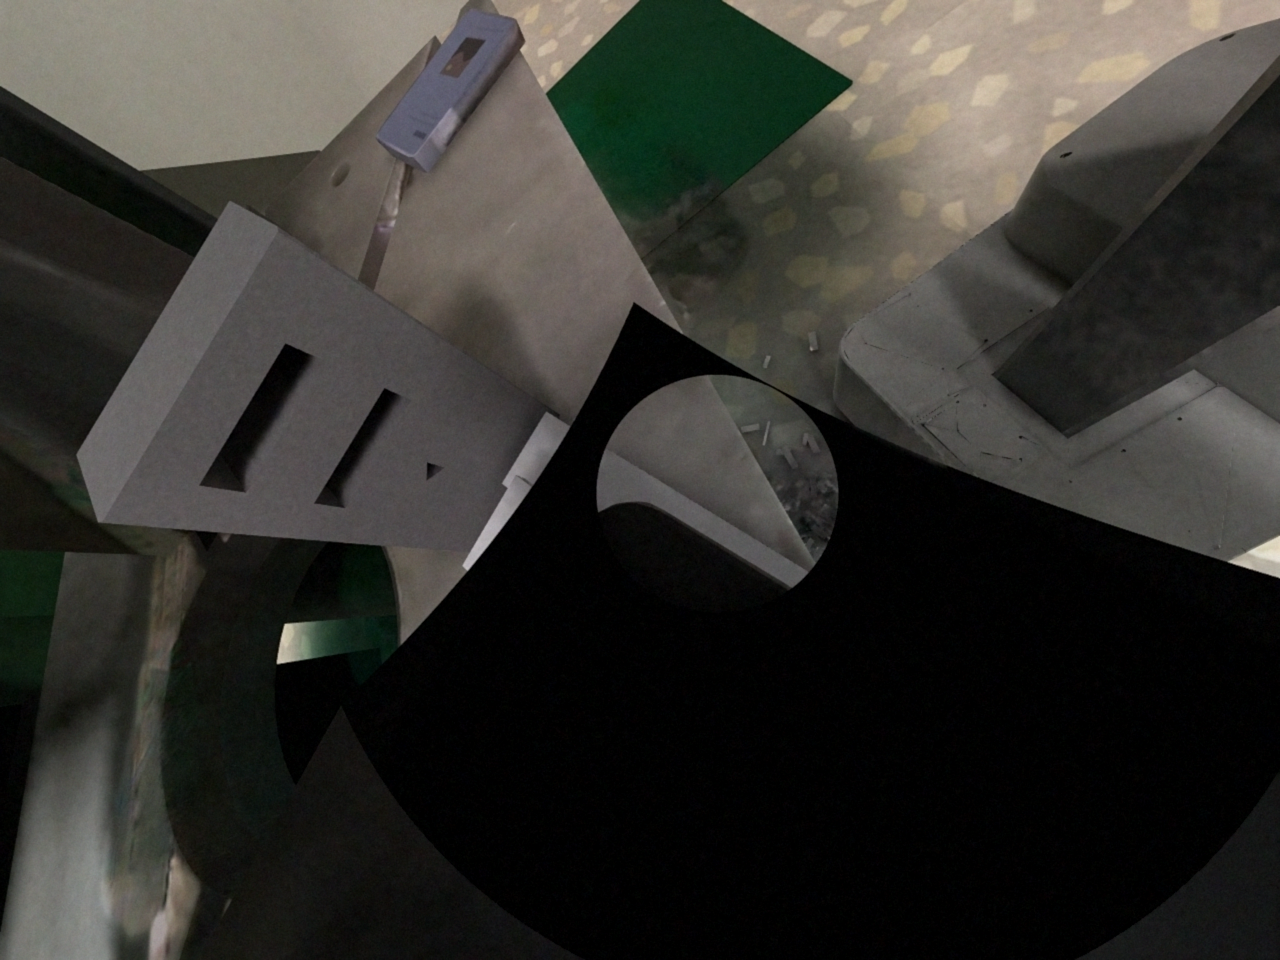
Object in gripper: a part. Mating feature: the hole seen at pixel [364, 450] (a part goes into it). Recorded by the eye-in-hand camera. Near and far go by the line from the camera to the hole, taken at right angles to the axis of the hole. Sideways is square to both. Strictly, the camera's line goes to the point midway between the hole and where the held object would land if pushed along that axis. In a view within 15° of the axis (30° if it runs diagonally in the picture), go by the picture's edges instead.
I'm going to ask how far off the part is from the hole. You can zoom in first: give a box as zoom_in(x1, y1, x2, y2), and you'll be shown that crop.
zoom_in(250, 330, 630, 710)
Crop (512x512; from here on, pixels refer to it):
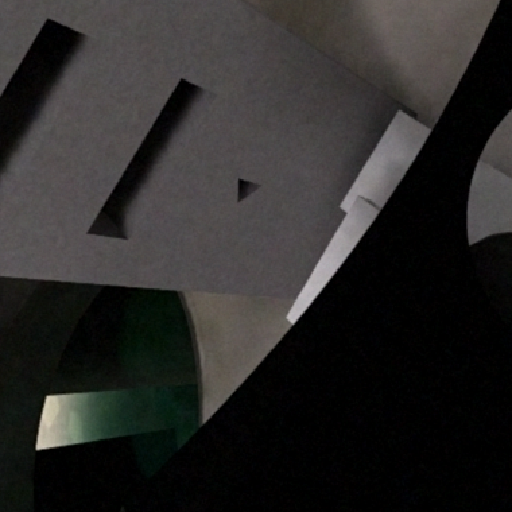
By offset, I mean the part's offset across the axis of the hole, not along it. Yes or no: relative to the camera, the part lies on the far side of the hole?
Yes
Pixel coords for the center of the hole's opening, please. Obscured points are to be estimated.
[153, 161]
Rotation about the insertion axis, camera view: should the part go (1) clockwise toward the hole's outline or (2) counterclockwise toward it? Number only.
1
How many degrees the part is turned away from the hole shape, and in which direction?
2° counterclockwise
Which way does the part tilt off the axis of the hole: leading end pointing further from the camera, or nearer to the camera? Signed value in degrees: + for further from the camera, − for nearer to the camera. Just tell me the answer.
-1
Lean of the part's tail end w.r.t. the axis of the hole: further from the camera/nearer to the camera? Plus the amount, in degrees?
1° further
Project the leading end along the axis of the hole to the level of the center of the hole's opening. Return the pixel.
[254, 194]
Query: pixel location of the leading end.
[327, 257]
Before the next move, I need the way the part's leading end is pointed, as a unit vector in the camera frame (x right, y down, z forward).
[-0.77, -0.49, 0.42]
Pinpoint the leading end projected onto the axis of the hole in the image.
[230, 235]
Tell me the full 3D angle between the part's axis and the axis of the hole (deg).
1
